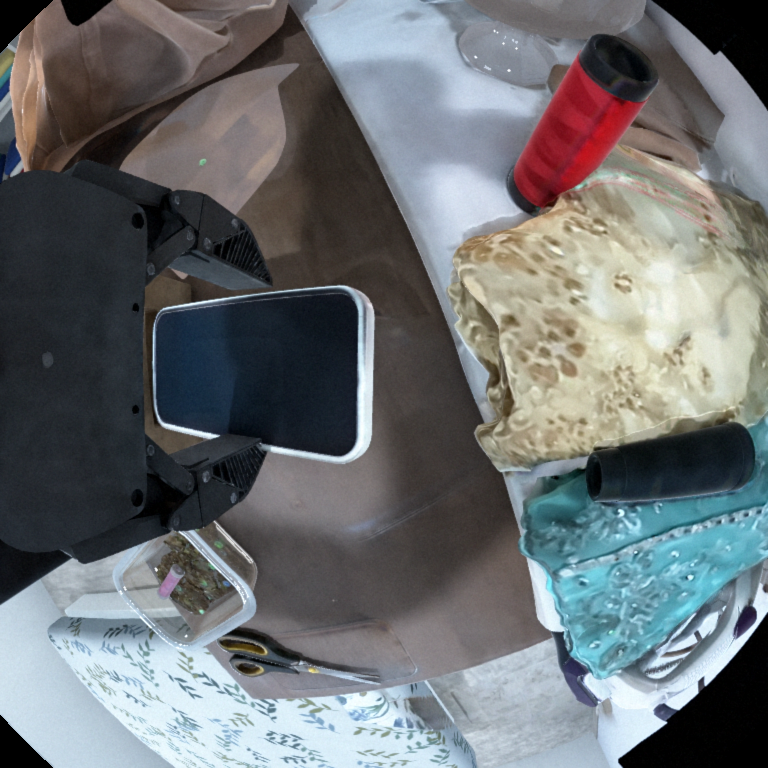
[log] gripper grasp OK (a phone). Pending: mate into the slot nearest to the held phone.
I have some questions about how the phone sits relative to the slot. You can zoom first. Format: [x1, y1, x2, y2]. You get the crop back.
[120, 150, 510, 540]
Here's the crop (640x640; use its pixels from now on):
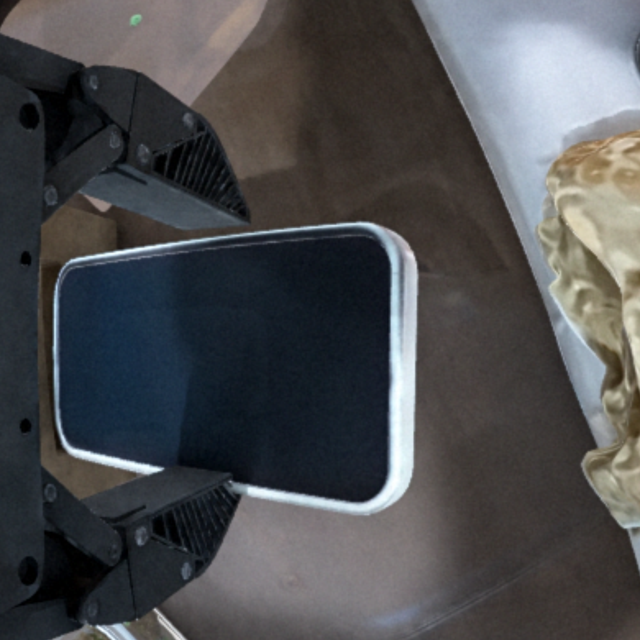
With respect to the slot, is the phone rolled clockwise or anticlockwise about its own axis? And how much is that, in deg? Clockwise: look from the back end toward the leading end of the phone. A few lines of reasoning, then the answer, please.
Across its leading end, its midline runs from (64, 281) to (64, 432)
Matched to the slot, that would run from (63, 281) to (66, 432)
So it's rolled about 1° clockwise
Answer: Clockwise, 1°
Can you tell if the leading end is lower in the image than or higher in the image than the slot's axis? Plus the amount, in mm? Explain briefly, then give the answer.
Leading end at (62, 357), slot at (56, 357)
Gap along the axis ≈ 4.1 mm
Pushed straight in, it lands at (55, 358)
Its miss has a component of 1.3 px toward the bottom of the picture
Scale that way ≈ 2.35 px/mm
Offset = 1.3 / 2.35 = 0.6 mm
Answer: Lower, 0.6 mm
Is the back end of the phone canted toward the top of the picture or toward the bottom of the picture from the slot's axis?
Down
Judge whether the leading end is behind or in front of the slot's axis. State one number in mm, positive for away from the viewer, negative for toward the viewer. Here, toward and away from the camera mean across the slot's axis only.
-0.5
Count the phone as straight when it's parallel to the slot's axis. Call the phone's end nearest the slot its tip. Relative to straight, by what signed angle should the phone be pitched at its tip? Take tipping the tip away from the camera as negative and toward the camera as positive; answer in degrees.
+18°
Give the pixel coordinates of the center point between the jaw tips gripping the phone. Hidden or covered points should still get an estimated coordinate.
(231, 362)
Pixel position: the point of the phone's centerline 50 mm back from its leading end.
(133, 360)
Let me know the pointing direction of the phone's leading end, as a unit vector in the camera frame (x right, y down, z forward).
[-0.94, -0.05, 0.34]
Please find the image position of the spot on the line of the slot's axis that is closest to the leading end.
(63, 356)
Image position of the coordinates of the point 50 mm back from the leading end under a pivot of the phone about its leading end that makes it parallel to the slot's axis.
(158, 345)
